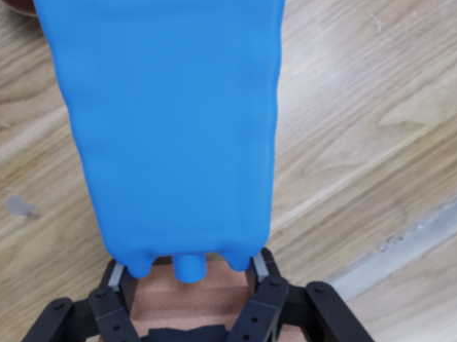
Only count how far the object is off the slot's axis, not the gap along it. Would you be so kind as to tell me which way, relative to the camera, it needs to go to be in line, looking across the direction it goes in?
Away from the camera

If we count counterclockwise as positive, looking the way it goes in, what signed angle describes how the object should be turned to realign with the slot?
2°
